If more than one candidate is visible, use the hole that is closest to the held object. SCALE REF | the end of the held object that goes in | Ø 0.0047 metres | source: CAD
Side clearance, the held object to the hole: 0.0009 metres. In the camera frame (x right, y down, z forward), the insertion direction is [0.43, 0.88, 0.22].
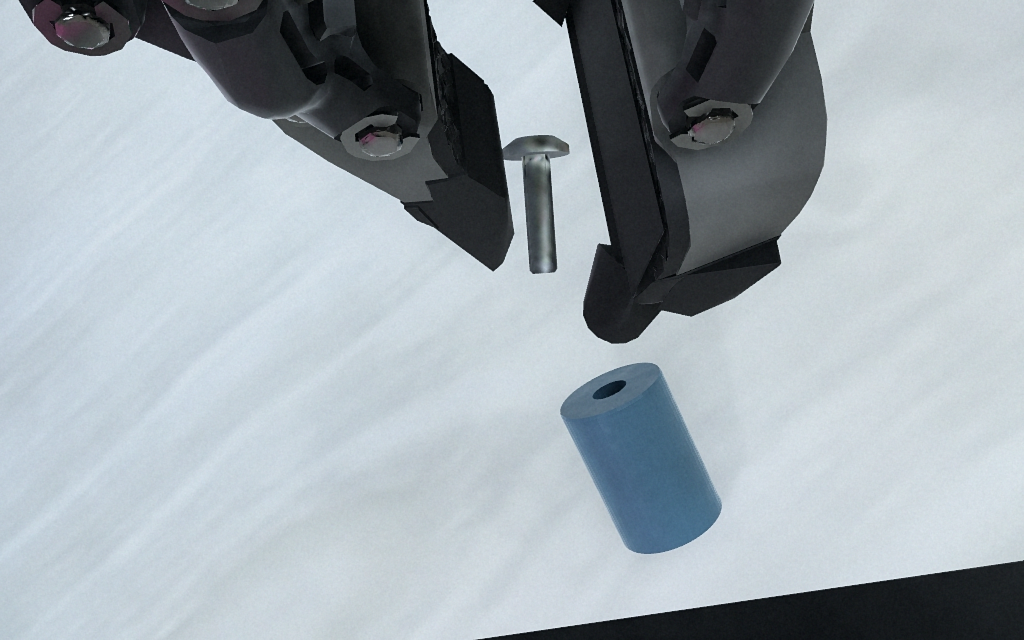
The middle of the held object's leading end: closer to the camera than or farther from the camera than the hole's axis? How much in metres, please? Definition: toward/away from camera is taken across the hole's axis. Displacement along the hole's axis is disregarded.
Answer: 0.001 m farther
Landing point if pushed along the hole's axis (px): (600, 392)
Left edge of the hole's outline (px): (592, 397)
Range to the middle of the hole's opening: 15.6 cm
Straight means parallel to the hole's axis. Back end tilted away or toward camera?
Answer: away
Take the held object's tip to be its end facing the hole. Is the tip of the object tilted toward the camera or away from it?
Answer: toward
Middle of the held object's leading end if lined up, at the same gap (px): (552, 269)
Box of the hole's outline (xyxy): [592, 380, 626, 399]
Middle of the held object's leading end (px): (543, 273)
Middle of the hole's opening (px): (609, 389)
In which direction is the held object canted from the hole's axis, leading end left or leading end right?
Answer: Left
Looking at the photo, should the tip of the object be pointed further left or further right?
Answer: It should be pointed further right.
